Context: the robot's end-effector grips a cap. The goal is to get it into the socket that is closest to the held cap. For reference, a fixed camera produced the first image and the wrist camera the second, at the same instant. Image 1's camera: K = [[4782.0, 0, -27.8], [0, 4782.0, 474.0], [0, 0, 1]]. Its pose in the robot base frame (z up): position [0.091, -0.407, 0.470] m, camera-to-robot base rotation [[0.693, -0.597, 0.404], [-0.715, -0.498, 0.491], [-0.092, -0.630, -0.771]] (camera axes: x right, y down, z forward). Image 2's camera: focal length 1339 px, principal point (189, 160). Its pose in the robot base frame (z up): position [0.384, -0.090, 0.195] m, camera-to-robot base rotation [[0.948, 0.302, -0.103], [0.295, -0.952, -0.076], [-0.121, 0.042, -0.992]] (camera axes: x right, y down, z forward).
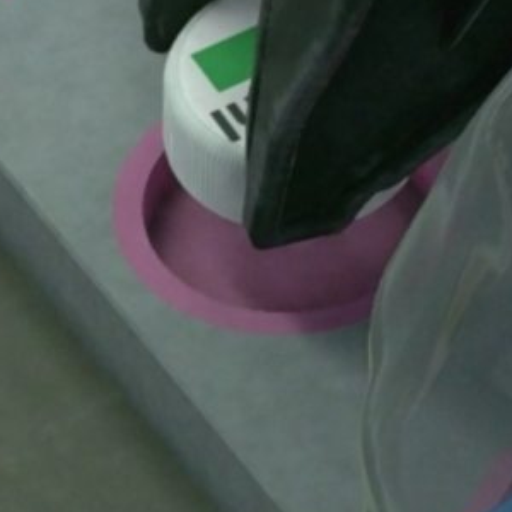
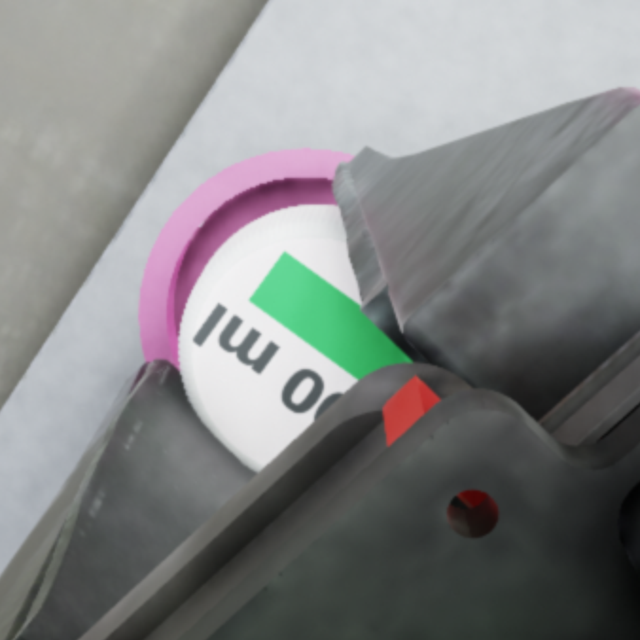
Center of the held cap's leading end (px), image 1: (293, 131)
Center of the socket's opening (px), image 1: (288, 201)
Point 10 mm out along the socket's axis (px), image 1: (284, 148)
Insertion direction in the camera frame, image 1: [0.09, 0.63, 0.77]
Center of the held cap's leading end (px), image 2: (319, 334)
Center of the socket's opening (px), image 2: (306, 317)
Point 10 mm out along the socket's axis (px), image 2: (303, 330)
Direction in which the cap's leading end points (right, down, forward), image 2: [0.15, -0.10, 0.98]
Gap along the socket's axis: 11.2 mm
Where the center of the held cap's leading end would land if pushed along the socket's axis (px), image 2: (321, 320)
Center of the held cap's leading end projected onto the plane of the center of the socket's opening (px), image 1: (296, 191)

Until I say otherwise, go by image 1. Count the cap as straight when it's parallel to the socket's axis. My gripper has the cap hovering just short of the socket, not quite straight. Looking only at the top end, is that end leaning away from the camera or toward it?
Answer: Toward the camera.

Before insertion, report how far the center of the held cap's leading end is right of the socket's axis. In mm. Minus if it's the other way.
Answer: 1.2

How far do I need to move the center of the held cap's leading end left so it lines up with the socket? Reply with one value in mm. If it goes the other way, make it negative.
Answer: 1.2

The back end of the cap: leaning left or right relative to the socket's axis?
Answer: Right

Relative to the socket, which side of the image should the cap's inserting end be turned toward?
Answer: Right

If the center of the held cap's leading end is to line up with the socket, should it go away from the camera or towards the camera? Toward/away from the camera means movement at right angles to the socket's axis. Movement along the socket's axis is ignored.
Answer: Towards

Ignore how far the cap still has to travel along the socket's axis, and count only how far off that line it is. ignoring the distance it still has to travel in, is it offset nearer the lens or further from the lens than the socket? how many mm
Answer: further from the lens, 1.7 mm
